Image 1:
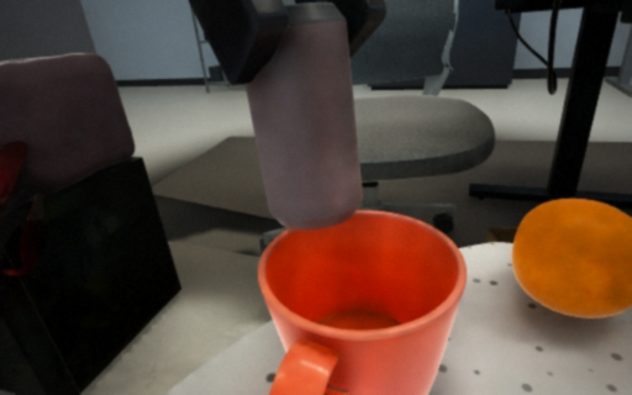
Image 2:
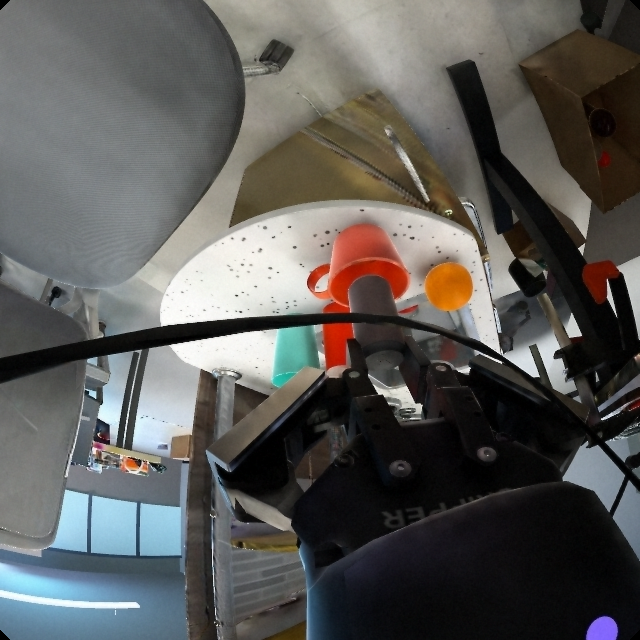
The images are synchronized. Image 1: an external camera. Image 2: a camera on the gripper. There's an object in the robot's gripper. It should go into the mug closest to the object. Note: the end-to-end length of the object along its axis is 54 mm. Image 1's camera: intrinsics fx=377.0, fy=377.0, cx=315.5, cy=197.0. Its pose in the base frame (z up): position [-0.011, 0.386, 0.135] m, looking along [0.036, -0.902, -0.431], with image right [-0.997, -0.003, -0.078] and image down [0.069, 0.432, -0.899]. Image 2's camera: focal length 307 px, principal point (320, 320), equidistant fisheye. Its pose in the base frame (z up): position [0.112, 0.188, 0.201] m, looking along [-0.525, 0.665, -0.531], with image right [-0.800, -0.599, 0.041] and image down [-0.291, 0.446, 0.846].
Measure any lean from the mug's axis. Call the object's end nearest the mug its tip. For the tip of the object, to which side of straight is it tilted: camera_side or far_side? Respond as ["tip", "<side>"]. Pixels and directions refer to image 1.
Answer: ["tip", "camera_side"]
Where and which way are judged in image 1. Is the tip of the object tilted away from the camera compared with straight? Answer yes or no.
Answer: no
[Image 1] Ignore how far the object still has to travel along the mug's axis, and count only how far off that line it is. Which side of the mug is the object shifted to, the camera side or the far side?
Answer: The far side, 8 mm.
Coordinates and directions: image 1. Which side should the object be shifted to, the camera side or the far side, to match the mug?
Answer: The camera side, 8 mm.
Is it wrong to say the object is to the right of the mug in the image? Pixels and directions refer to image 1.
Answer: Yes
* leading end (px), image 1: (317, 213)
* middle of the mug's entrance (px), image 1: (359, 259)
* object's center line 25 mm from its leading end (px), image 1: (305, 129)
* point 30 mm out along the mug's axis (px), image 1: (355, 160)
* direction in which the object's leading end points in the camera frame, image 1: [0.13, 0.93, 0.35]
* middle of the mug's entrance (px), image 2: (369, 286)
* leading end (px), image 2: (368, 287)
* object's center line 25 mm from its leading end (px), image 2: (374, 318)
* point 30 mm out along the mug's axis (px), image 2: (375, 323)
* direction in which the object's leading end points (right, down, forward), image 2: [-0.05, -0.79, 0.61]
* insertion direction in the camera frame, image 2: [-0.04, -0.85, 0.53]
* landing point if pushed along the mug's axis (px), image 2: (366, 273)
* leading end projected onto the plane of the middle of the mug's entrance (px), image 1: (320, 245)
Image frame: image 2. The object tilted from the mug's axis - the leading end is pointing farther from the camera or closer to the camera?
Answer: farther
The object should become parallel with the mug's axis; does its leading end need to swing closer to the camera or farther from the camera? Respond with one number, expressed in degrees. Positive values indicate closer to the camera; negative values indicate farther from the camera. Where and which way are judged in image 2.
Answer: 5
